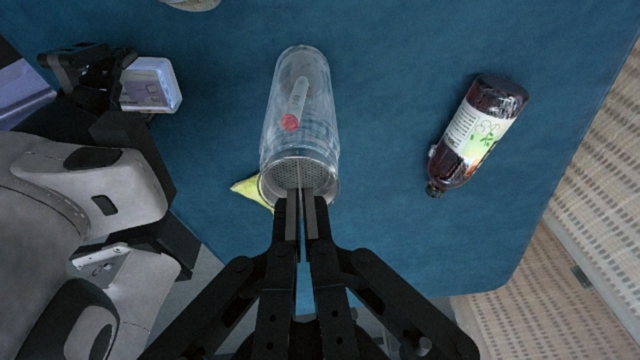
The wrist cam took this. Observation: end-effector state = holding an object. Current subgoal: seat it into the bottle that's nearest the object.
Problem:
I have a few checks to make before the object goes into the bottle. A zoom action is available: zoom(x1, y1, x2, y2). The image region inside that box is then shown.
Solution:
zoom(190, 40, 390, 240)
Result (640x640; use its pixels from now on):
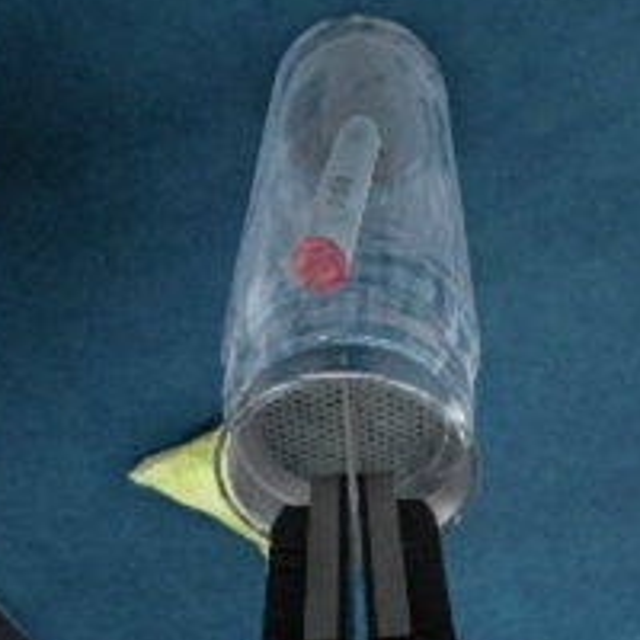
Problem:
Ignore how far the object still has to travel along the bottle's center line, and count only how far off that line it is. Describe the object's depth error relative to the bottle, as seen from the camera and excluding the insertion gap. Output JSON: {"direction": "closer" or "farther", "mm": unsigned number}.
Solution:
{"direction": "closer", "mm": 22.5}
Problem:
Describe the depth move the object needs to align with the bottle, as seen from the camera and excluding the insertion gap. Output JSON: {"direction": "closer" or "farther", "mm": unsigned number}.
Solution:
{"direction": "farther", "mm": 22.5}
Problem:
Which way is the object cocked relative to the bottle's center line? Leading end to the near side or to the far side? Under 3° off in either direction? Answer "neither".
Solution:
neither
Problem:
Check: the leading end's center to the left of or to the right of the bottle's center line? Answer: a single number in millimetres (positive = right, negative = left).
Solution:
0.5
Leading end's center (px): (351, 429)
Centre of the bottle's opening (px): (348, 432)
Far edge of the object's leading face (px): (348, 503)
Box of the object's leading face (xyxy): [241, 342, 459, 503]
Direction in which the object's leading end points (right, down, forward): [-0.02, -0.69, 0.72]
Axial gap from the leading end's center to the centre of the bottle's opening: 22.7 mm
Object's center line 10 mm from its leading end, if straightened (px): (350, 464)
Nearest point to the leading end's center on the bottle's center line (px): (346, 503)
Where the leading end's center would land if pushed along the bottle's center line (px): (353, 359)
